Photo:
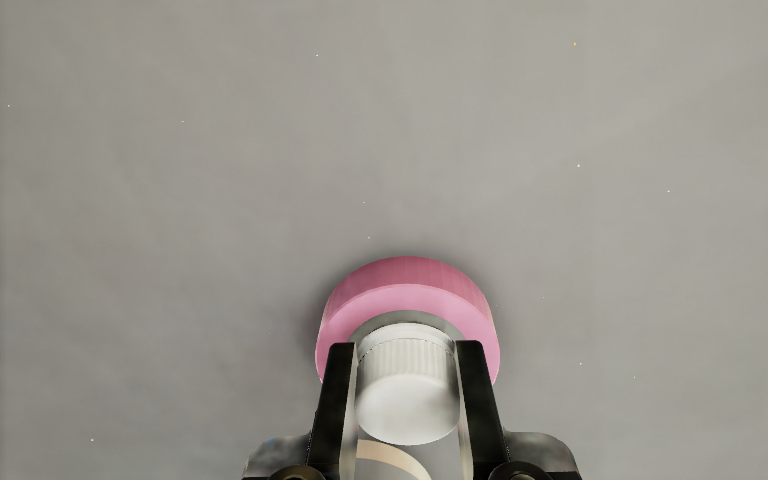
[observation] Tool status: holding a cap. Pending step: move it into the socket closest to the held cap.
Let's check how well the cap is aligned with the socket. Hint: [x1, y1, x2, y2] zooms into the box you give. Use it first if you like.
[270, 190, 530, 450]
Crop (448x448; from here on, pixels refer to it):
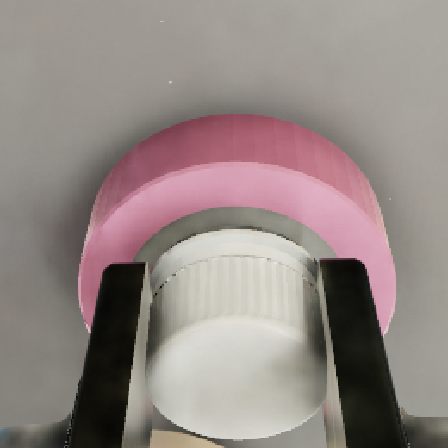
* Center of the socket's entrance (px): (236, 299)
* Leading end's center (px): (236, 294)
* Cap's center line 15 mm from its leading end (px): (238, 378)
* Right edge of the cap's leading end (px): (328, 293)
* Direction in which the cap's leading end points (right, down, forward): [0.02, -0.57, 0.82]
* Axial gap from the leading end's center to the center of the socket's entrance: 9.8 mm
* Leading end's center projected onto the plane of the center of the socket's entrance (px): (235, 253)
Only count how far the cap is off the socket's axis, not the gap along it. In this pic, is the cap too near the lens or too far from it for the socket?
Too near
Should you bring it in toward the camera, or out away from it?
Out away from it
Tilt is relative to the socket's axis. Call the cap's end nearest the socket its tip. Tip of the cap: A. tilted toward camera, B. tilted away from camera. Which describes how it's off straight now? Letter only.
A
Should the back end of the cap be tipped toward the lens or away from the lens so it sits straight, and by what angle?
Toward the lens, 8°
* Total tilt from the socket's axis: 8 degrees
